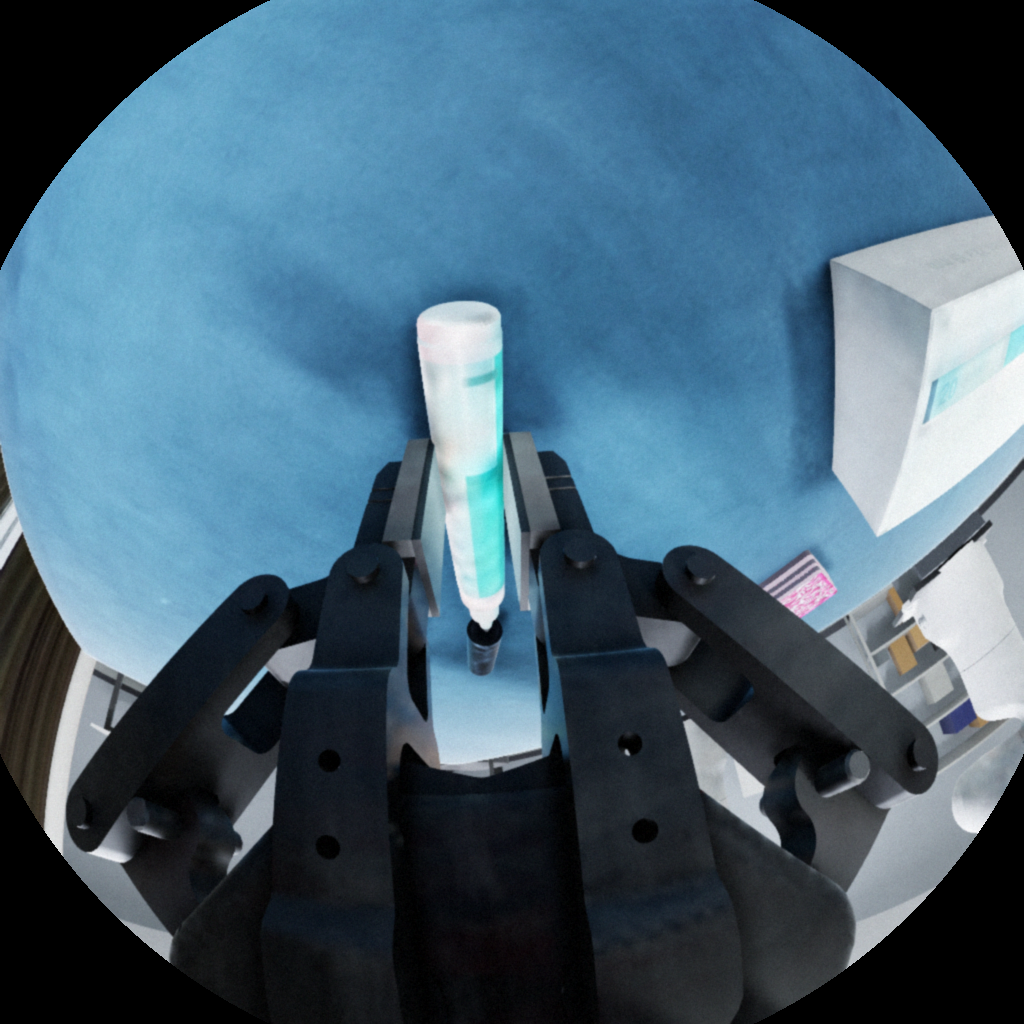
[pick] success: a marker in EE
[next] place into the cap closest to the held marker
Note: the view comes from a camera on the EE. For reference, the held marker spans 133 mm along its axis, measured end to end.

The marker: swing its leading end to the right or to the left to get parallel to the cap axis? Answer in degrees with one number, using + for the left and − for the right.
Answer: +6
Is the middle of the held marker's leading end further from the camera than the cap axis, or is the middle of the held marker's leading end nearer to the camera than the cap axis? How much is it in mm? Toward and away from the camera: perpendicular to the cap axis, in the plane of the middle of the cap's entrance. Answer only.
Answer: 2.2 mm nearer
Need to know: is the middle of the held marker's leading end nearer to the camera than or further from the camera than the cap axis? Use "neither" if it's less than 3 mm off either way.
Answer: neither
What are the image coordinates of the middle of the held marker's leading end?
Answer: [486, 629]
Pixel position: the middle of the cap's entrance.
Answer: [484, 629]
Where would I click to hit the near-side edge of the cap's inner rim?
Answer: [483, 642]
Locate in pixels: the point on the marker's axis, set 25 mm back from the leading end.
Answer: [483, 602]
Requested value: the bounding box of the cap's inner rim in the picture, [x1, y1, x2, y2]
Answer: [471, 618, 498, 642]
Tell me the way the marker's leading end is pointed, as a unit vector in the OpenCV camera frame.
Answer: [-0.01, 0.68, 0.74]
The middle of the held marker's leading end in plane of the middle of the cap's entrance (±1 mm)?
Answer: No
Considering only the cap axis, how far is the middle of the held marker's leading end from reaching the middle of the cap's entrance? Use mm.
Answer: 4.6 mm
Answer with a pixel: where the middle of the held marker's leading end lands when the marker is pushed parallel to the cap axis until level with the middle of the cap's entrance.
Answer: [486, 634]
